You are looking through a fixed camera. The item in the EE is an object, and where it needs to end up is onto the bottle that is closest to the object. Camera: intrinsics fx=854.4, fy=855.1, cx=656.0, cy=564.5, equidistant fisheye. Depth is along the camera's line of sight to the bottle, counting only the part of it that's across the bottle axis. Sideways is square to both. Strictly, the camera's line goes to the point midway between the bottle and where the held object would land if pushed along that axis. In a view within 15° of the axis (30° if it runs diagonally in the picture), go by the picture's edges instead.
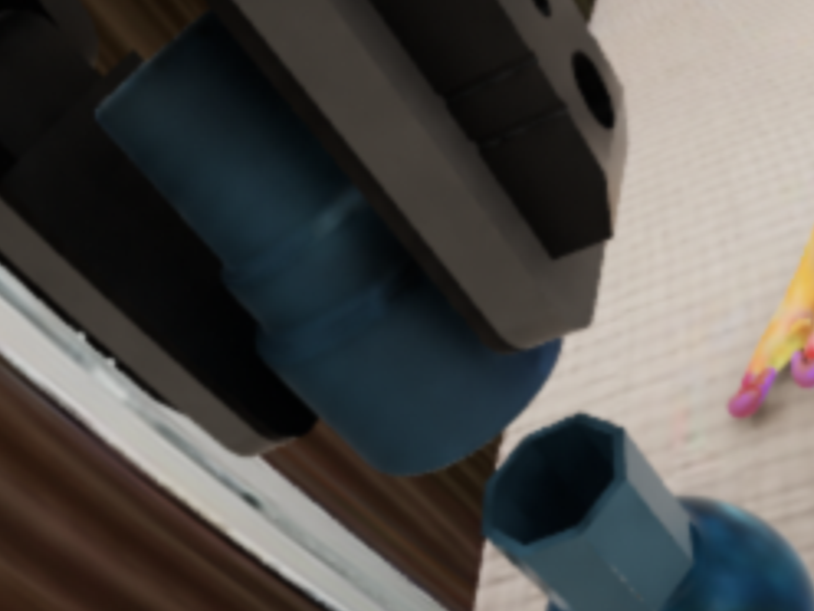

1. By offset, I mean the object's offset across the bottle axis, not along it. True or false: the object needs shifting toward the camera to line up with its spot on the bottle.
True
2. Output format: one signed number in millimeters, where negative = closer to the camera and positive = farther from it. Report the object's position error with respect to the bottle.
1.5
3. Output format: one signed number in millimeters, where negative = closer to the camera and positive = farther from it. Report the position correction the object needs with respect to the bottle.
-1.5
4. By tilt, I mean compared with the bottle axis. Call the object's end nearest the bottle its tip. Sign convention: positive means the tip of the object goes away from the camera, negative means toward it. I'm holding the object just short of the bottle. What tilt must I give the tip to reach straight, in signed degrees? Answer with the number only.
2
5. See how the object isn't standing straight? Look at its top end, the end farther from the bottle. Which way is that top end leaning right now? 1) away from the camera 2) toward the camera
1
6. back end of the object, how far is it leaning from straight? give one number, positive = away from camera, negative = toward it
+2°
